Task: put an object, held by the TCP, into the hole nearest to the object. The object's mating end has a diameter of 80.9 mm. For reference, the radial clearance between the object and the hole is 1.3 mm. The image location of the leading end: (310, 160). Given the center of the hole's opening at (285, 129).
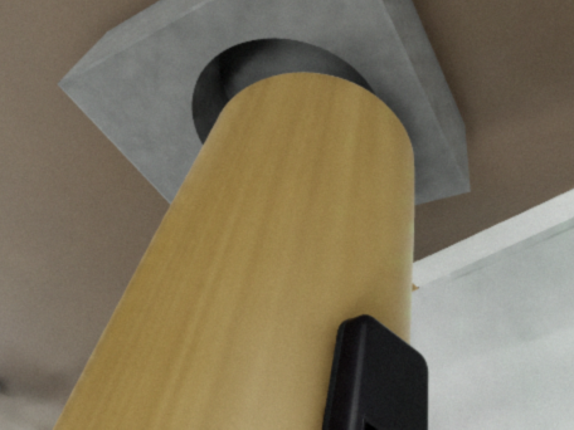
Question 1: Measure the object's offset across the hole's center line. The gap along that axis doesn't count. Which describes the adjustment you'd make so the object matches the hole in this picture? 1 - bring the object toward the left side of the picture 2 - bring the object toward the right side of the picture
1

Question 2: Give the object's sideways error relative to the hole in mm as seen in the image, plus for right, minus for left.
+14 mm

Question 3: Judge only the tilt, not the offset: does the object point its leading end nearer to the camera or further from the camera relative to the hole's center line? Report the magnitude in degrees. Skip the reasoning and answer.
Further, 3 degrees

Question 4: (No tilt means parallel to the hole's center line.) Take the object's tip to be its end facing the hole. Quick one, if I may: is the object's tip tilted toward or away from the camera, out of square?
Away

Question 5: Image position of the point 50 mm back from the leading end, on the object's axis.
(287, 252)

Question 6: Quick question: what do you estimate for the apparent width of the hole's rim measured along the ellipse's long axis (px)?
199 px

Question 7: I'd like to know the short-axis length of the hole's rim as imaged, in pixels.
156 px

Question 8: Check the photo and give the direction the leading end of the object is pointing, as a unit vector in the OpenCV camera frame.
[0.19, -0.65, 0.74]

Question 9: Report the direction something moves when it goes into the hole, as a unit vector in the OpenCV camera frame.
[0.20, -0.69, 0.70]

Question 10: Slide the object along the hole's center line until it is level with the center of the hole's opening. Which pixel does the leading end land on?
(316, 137)

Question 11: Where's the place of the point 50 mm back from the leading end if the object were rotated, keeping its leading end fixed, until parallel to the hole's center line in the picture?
(285, 257)
